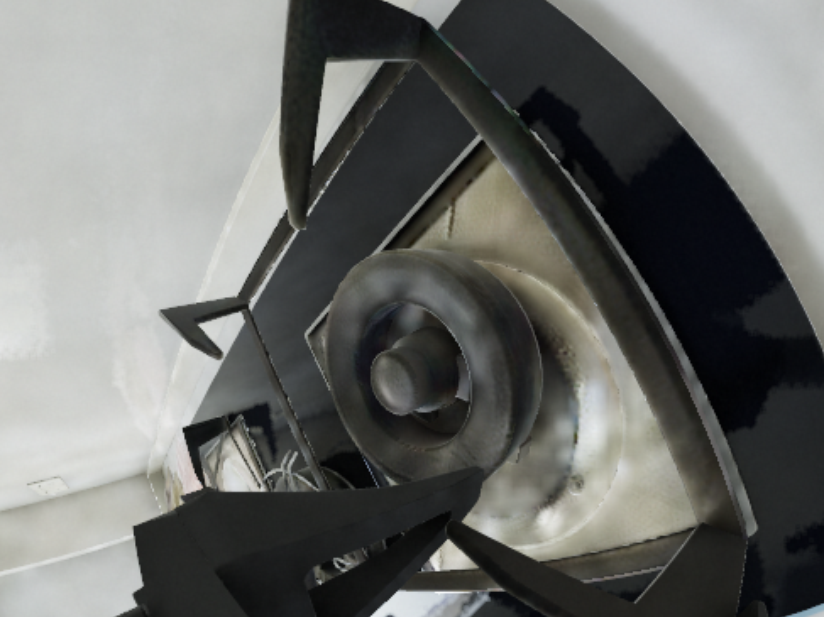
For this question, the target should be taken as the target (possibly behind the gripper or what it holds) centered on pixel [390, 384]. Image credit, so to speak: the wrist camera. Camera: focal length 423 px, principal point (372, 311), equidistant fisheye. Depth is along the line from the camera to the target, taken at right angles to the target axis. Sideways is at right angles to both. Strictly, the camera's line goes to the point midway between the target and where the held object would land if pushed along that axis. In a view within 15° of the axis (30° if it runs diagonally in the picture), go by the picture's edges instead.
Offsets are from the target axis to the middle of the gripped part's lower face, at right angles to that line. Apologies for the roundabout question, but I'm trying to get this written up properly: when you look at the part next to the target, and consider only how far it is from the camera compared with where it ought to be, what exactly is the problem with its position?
It's too close to the camera
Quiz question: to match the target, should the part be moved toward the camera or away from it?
Away from it
